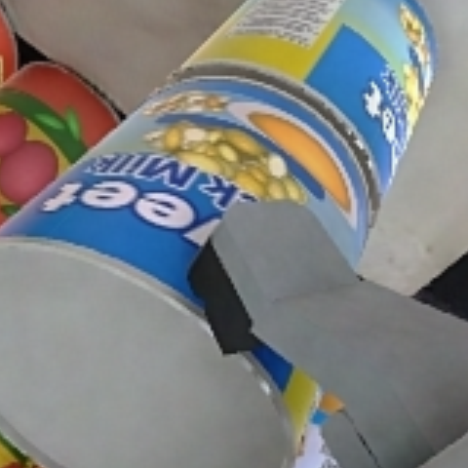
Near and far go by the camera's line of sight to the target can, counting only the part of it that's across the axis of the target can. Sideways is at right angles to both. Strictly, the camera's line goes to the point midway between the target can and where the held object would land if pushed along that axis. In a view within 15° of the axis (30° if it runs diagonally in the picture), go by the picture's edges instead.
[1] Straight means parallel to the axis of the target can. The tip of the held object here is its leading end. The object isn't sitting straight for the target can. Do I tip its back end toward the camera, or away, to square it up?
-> Away
